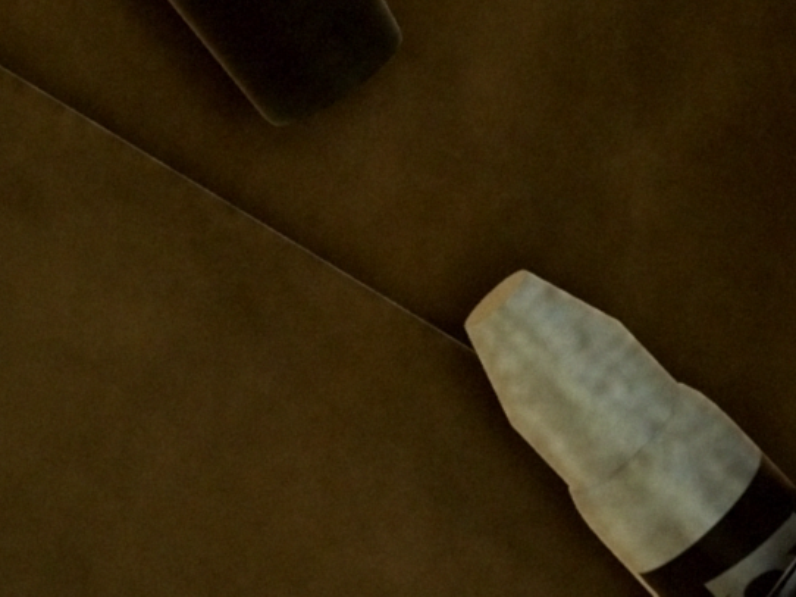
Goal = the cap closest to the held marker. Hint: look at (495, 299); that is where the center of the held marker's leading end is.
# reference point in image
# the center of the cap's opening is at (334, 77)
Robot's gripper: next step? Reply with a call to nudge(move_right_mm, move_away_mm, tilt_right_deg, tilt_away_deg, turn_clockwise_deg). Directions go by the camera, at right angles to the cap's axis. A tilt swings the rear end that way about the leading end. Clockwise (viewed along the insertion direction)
nudge(-0.9, 1.7, -9, 5, 0)
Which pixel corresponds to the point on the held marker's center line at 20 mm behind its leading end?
(635, 446)
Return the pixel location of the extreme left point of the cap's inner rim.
(270, 120)
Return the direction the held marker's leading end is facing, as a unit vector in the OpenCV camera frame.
[-0.68, -0.72, -0.12]
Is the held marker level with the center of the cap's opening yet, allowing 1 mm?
no
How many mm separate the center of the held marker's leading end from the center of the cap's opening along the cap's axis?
27 mm
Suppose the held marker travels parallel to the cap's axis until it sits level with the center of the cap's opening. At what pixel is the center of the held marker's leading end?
(344, 75)
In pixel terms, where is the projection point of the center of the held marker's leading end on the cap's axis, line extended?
(484, 299)
